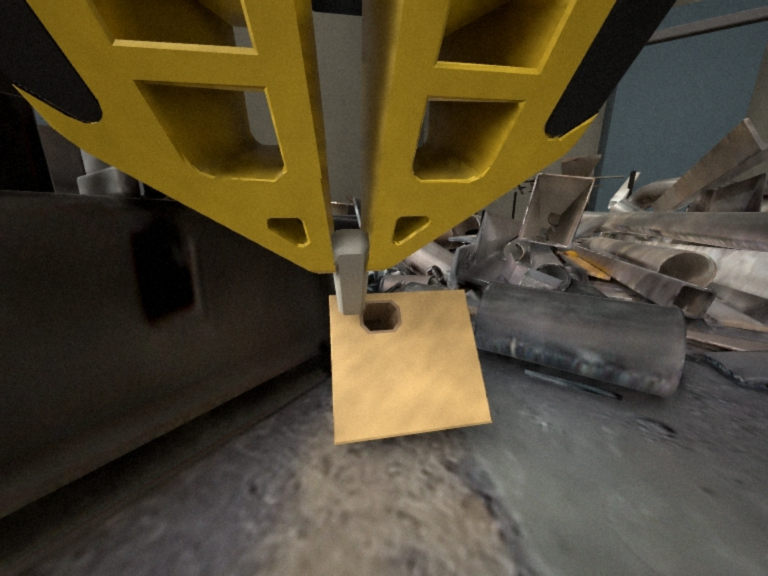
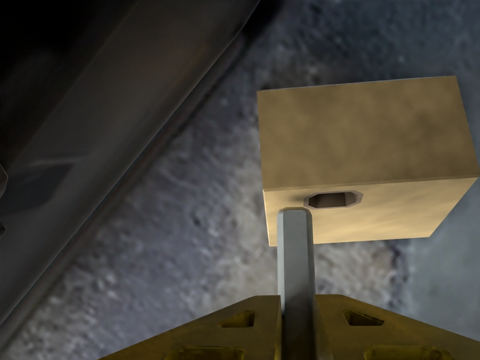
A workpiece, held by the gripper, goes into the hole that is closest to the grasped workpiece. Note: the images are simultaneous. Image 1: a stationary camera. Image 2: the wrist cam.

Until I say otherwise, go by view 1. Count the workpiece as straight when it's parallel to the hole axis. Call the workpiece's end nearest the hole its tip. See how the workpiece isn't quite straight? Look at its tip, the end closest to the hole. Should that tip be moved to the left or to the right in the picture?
Left
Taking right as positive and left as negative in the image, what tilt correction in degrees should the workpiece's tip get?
-4°
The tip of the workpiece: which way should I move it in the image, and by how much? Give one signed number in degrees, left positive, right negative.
4°
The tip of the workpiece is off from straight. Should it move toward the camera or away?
away
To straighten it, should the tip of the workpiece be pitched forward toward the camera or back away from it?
The tip should be pitched back away from the camera.
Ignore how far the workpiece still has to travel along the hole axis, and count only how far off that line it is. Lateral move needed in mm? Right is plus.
8.7 mm
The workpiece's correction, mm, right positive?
8.7 mm
